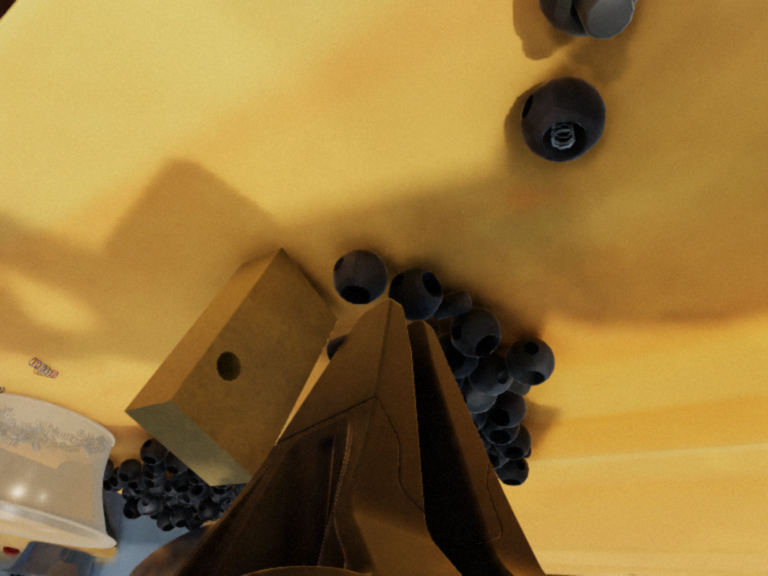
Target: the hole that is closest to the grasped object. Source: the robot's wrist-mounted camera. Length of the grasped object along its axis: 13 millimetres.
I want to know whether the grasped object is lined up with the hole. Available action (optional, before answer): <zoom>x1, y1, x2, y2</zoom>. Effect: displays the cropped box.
<zoom>200, 260, 380, 440</zoom>
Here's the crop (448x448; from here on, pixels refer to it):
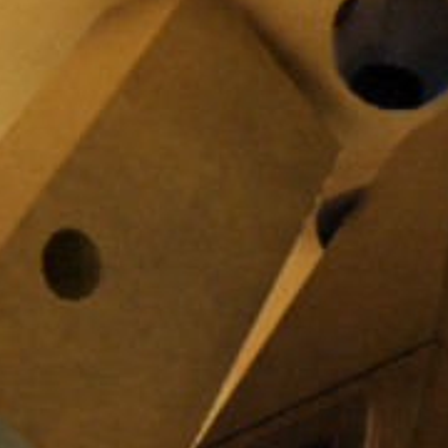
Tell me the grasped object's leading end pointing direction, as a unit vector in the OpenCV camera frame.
[-0.82, 0.34, 0.46]
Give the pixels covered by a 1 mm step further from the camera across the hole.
7.0
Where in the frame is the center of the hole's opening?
(72,264)
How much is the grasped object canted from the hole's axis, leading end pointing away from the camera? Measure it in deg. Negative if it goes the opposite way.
-3.9
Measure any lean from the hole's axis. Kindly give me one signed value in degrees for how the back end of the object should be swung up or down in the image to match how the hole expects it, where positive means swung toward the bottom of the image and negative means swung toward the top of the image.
+5.1°
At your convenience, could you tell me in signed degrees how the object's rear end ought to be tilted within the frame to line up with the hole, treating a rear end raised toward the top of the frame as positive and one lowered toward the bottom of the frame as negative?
-5.1°
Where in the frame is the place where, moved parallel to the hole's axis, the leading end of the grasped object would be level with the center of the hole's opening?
(104,289)
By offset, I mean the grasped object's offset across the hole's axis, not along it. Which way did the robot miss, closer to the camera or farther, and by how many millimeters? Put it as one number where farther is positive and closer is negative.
+3.7 mm
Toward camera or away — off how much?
3.7 mm away from the camera.
